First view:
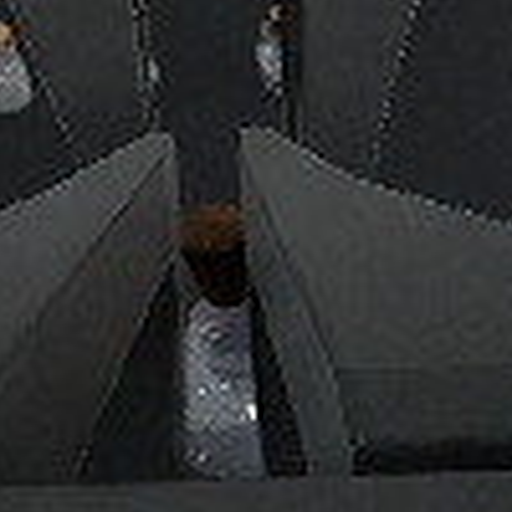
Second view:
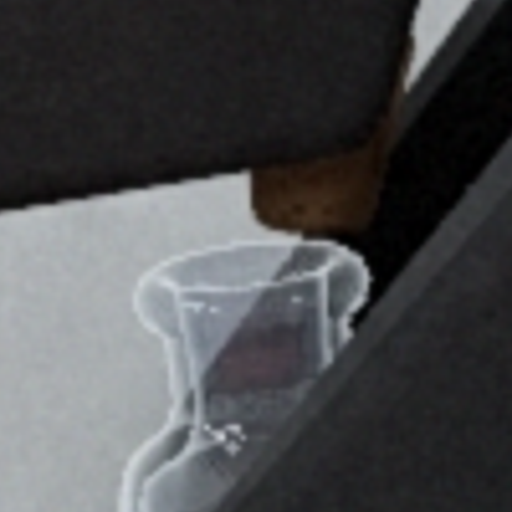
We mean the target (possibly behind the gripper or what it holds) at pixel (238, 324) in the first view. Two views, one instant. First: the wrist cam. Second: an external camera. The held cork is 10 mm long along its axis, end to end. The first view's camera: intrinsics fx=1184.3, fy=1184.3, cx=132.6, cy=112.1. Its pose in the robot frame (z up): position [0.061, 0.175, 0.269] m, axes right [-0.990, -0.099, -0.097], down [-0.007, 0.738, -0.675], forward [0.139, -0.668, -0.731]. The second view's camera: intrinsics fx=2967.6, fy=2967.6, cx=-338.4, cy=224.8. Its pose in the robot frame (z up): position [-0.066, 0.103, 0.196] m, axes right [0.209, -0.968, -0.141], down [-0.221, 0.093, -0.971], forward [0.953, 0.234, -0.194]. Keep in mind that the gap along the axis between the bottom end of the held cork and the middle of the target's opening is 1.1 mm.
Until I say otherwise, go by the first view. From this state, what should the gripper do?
Tilt the held cork's top 11 degrees right and 10 degrees toward the camera, pivoting on its lower end. Shift the held cork 1 mm right and 3 mm toward the camera. Then guide it straight in.
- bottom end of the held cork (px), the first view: (231, 293)
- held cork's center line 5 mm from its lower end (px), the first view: (220, 260)
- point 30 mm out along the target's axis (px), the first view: (226, 130)
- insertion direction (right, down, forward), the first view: [0.10, 0.68, 0.73]
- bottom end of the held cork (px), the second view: (311, 234)
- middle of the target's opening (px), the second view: (247, 267)
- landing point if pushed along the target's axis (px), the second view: (313, 257)
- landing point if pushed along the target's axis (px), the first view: (231, 299)
